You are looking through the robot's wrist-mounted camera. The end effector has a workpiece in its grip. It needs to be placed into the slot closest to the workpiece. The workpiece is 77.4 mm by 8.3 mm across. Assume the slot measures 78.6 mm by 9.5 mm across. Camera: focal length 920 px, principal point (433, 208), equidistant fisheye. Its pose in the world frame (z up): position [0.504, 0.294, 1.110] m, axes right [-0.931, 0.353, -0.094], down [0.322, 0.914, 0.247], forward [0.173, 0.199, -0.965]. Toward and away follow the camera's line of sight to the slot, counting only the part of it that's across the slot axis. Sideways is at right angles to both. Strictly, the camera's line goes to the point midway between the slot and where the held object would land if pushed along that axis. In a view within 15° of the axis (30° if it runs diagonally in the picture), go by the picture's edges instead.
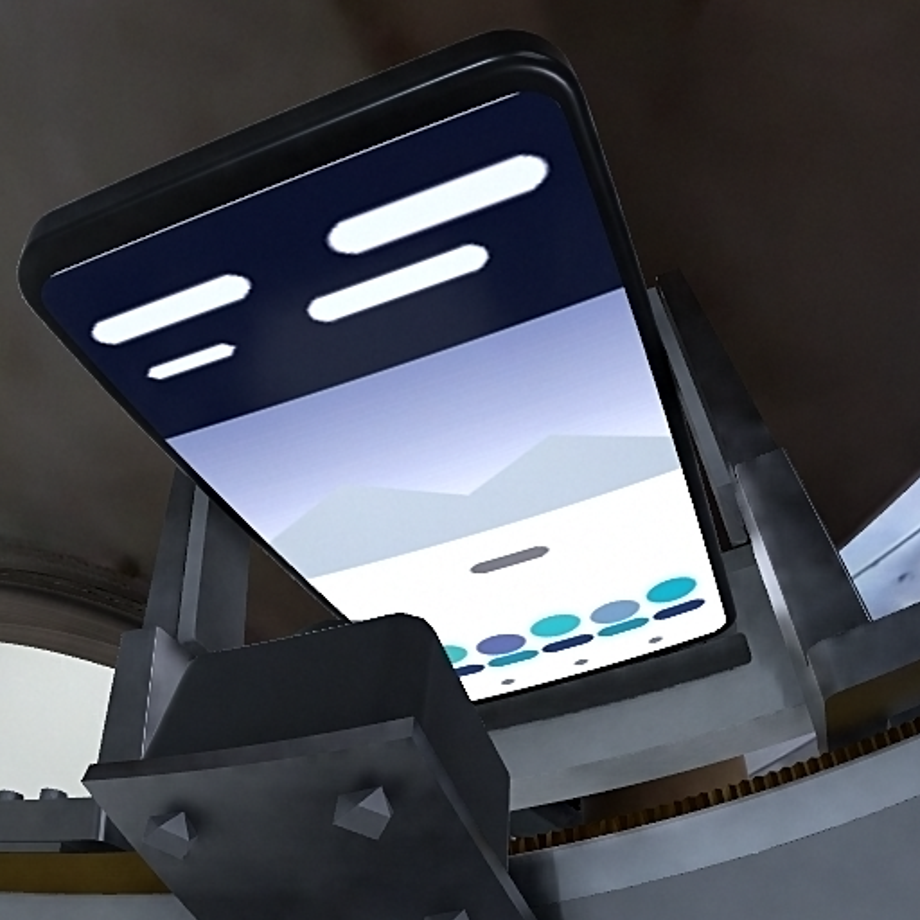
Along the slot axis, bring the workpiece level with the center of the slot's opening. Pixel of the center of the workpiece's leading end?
(591, 667)
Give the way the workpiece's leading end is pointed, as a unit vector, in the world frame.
[0.00, 0.90, -0.43]
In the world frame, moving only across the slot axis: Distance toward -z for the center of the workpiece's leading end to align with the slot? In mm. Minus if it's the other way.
-6.5
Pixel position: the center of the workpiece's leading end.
(588, 663)
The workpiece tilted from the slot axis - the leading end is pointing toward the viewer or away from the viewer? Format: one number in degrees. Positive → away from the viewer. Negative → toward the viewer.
+3
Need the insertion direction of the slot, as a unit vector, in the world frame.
[0.00, 0.93, -0.38]
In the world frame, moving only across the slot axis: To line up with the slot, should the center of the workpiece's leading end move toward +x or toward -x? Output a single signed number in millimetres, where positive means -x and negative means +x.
+0.2
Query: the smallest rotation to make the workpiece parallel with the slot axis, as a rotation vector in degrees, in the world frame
[4, 0, 0]
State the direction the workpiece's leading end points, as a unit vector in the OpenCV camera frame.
[0.36, 0.72, 0.60]
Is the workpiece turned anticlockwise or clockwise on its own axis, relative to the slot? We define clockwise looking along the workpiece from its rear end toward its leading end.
anticlockwise
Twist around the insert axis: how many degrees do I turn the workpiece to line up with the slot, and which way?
2°, clockwise
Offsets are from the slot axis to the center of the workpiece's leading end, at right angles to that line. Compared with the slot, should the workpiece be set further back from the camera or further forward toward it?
Further forward
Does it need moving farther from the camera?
No.
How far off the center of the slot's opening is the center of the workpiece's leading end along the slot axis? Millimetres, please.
2.6 mm
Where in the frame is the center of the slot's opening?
(595, 691)
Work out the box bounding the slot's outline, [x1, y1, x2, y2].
[448, 637, 750, 736]
